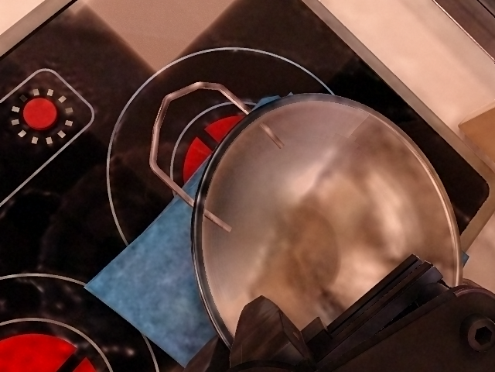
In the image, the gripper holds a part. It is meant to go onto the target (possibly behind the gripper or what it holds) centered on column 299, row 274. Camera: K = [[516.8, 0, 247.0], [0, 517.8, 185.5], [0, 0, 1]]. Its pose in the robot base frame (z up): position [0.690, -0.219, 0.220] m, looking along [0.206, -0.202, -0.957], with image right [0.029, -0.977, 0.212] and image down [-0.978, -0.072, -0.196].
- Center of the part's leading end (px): (298, 252)
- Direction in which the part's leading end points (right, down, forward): [-0.41, 0.23, 0.88]
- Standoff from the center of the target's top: 10 mm
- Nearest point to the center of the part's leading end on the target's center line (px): (307, 274)
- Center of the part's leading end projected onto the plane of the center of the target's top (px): (290, 254)
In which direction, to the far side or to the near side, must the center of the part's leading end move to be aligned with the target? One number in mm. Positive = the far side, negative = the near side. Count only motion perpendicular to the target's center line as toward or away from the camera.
2
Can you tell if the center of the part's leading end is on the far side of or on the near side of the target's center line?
Near side
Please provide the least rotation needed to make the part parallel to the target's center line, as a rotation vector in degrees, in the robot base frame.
[-12, -3, 0]
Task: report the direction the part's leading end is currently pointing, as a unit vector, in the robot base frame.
[-0.06, 0.20, -0.98]
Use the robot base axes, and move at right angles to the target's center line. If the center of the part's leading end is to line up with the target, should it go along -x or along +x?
-x
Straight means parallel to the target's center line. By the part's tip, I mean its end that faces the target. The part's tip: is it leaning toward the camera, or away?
toward
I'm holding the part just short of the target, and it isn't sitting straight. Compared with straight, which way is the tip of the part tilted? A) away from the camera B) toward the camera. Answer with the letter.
B
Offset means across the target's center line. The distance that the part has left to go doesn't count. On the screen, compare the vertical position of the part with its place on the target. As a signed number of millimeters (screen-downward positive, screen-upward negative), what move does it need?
+8 mm
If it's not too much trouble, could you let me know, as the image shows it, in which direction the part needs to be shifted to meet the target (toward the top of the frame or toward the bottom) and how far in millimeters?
Toward the bottom of the frame, 8 mm
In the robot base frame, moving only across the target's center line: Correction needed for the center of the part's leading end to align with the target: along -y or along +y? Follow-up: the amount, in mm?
3 mm -y
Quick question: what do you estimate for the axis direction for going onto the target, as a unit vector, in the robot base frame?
[0.00, 0.00, -1.00]
